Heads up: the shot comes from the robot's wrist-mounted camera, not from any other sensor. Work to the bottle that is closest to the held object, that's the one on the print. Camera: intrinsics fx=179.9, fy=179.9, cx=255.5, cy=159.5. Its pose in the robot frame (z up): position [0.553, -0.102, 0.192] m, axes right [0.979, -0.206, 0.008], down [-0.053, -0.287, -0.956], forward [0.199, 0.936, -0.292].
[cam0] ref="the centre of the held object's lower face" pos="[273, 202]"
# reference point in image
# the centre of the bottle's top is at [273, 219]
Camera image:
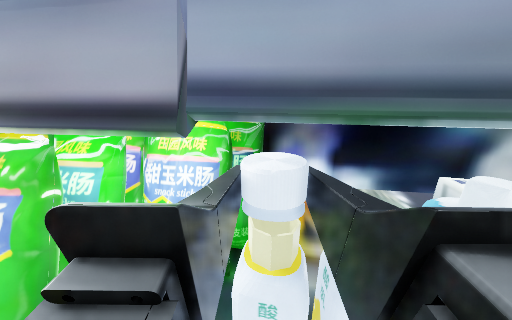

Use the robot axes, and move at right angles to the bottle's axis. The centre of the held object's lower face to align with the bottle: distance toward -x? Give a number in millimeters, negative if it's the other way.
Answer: -0.8
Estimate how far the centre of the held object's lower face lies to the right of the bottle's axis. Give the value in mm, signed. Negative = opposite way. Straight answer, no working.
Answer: -0.9
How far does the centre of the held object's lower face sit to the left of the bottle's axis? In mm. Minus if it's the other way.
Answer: 0.9
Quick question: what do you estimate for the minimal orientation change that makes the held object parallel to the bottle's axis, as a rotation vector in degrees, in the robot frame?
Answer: [1, 1, 0]
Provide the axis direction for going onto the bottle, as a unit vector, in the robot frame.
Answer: [0.00, 0.00, -1.00]
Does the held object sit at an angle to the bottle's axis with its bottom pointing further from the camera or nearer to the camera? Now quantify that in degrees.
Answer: 0°
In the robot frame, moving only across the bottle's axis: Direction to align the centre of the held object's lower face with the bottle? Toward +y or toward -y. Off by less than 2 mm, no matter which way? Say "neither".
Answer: neither
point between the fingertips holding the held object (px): [269, 173]
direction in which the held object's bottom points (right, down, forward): [0.00, 0.96, 0.28]
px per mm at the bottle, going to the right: 1.7
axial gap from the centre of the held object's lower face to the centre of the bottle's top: 11.0 mm
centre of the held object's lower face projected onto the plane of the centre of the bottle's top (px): [272, 219]
